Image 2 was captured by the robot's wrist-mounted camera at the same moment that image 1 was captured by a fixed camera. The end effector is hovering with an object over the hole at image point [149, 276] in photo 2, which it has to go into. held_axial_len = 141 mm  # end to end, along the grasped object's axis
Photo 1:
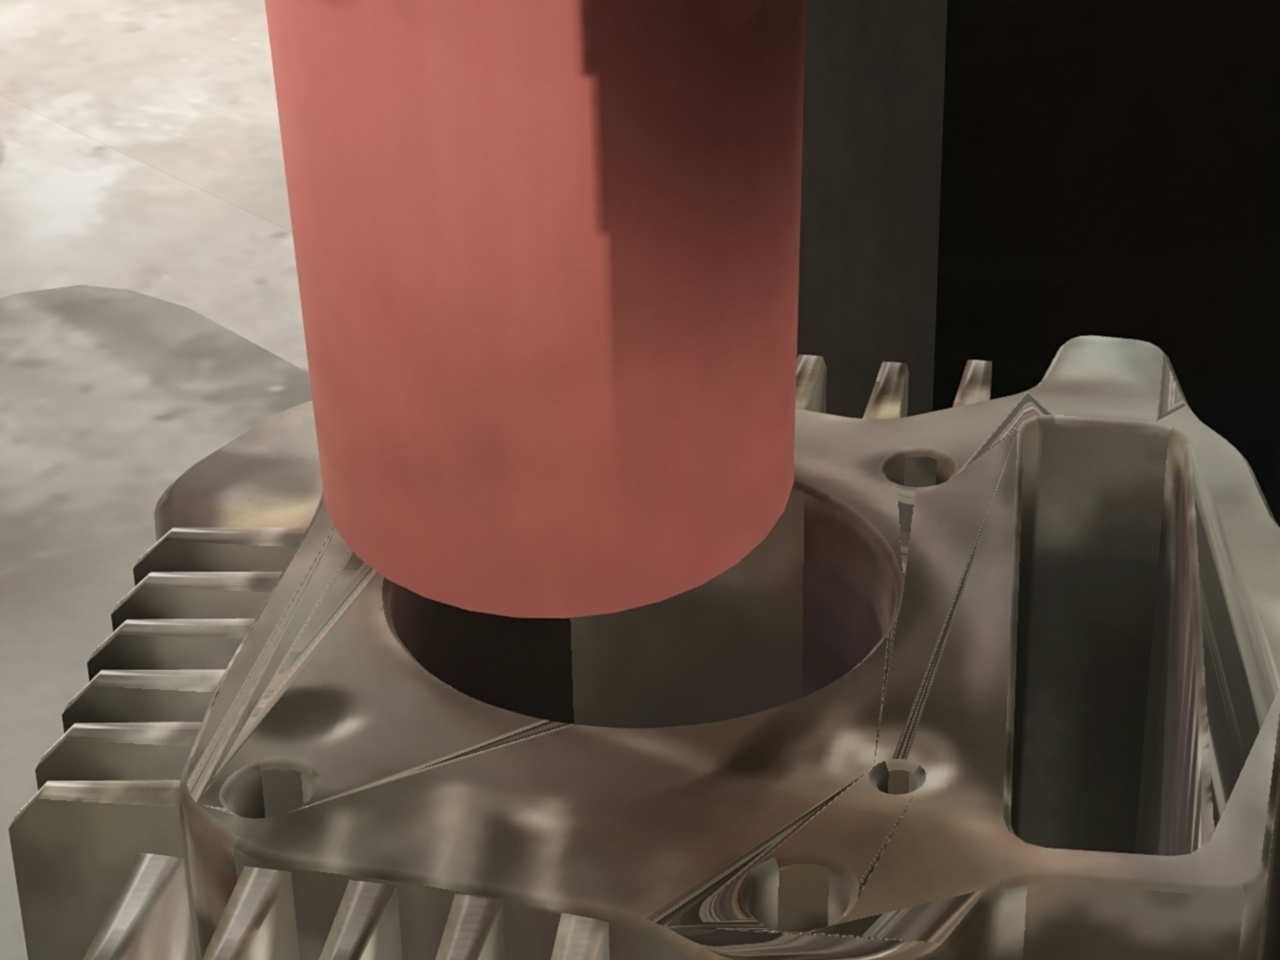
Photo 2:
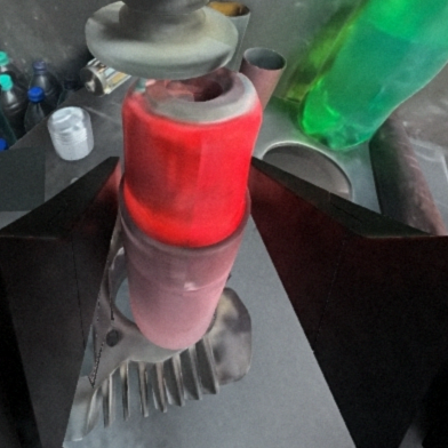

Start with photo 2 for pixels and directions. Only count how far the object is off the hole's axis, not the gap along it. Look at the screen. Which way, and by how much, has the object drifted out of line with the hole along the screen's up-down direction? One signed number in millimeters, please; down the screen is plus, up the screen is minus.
+11.3 mm
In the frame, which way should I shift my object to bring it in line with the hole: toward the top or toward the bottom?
top
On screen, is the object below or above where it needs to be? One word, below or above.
below
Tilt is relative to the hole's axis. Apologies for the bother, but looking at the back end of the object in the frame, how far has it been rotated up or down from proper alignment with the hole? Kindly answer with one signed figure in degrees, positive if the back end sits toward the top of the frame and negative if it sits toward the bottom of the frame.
+8°
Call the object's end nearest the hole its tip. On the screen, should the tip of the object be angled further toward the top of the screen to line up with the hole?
Yes
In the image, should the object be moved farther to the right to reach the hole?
No
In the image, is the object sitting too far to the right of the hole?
Yes
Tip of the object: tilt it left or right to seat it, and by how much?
Left by 2°
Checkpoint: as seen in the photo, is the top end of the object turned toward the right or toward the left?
left
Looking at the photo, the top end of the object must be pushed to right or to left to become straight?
right
